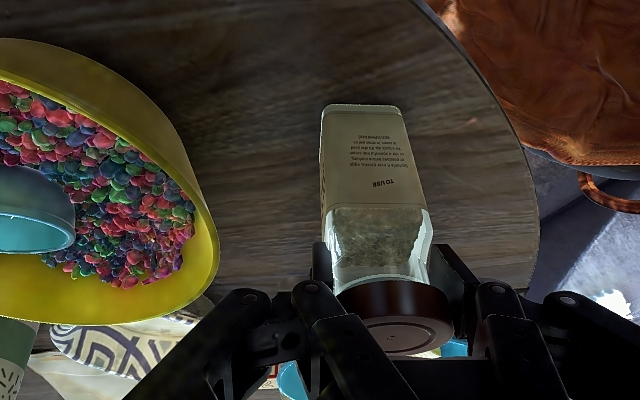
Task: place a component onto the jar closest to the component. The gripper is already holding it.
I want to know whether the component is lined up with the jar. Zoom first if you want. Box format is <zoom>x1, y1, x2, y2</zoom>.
<zoom>290, 180, 510, 400</zoom>
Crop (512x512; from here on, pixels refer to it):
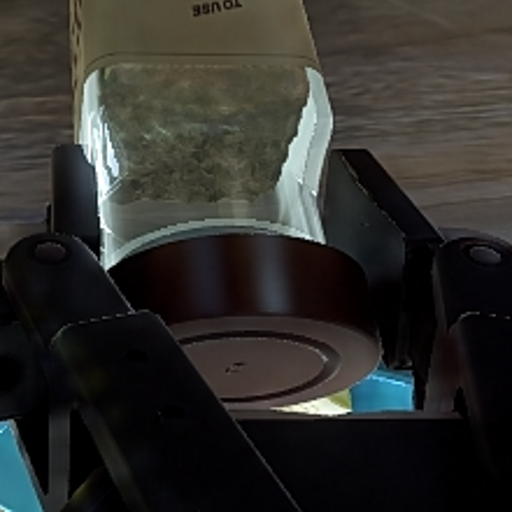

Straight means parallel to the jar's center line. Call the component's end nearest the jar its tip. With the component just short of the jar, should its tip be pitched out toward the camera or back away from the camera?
Back away from the camera

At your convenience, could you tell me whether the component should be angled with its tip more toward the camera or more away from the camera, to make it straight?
Away

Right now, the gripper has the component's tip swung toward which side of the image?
Right

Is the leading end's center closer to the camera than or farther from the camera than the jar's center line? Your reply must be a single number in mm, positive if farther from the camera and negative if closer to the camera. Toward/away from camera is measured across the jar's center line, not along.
+1

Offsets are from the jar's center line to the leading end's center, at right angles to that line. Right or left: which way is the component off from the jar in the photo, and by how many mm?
Right, 2 mm

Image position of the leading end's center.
(226, 294)

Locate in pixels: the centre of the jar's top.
(212, 281)

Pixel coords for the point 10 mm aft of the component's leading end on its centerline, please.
(233, 355)

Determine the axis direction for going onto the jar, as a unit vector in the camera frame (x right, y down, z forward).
[-0.02, -0.74, 0.68]

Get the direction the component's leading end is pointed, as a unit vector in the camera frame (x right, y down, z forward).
[0.00, -0.78, 0.62]

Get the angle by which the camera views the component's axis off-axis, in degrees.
67°

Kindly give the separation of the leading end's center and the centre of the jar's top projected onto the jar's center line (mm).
2 mm

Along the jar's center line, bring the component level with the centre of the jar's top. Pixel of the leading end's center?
(225, 282)
